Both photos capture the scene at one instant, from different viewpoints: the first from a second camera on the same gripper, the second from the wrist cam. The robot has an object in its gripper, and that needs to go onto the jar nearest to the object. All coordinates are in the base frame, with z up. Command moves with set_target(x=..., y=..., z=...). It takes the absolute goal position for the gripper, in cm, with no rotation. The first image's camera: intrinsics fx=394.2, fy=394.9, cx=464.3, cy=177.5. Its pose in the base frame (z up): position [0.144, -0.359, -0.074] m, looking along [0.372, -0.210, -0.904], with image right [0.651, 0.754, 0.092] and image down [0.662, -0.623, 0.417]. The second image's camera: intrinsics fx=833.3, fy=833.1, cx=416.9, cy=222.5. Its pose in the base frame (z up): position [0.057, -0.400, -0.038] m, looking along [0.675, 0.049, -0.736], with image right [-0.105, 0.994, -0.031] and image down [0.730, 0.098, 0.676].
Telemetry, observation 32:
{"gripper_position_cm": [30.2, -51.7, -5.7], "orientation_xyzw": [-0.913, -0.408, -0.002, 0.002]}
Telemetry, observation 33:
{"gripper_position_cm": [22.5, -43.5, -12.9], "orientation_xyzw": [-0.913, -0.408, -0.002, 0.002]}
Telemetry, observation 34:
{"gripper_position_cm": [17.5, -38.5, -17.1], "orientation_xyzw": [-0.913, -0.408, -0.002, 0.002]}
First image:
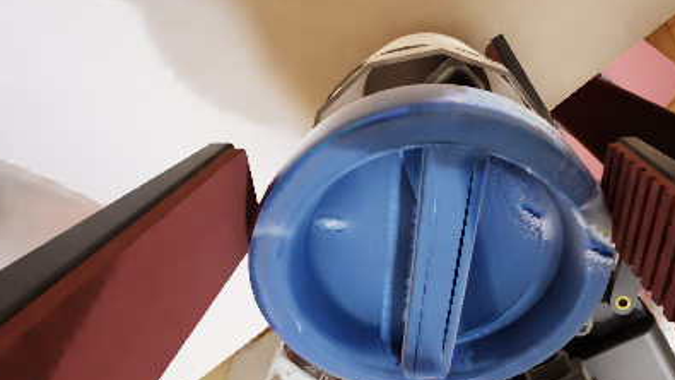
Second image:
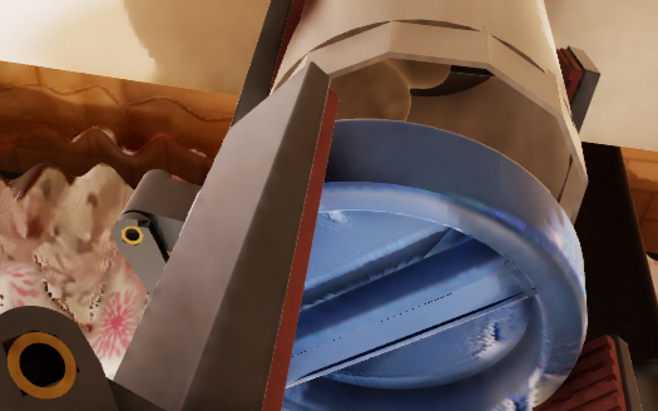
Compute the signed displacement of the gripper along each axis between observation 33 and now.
[-5.0, 5.0, -4.2]
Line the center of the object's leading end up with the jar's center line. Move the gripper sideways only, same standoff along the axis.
set_target(x=16.8, y=-37.9, z=-17.1)
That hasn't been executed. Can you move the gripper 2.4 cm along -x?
set_target(x=15.1, y=-38.5, z=-17.1)
